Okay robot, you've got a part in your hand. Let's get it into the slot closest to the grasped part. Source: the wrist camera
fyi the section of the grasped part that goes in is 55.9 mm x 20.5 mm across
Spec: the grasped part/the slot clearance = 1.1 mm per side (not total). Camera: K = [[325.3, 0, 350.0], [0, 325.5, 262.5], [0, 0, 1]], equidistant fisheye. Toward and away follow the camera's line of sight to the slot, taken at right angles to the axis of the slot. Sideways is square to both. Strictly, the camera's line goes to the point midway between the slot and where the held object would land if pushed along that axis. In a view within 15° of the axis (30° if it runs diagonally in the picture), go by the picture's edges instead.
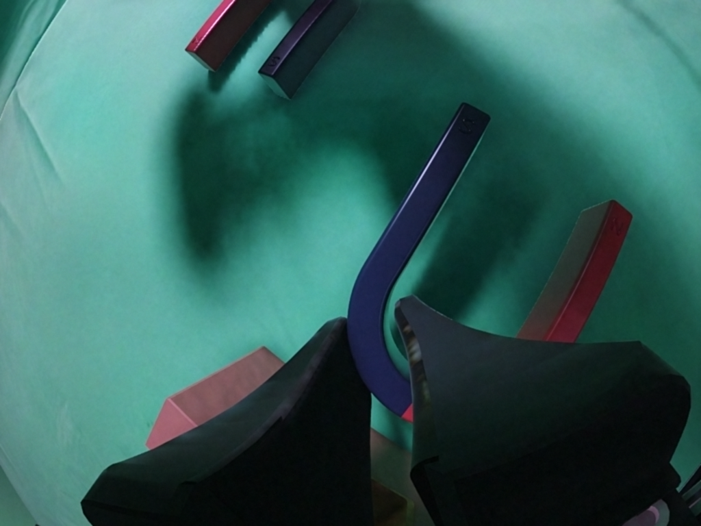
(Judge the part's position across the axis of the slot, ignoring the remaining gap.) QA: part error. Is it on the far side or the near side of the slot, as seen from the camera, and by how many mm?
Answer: Far side, 8.7 mm
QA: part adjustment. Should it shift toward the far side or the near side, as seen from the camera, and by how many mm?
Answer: Near side, 8.7 mm
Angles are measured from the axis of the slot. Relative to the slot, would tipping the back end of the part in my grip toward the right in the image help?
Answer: Yes
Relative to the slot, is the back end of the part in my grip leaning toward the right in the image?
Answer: No
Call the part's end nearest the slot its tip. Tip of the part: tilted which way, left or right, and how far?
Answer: 4° to the right
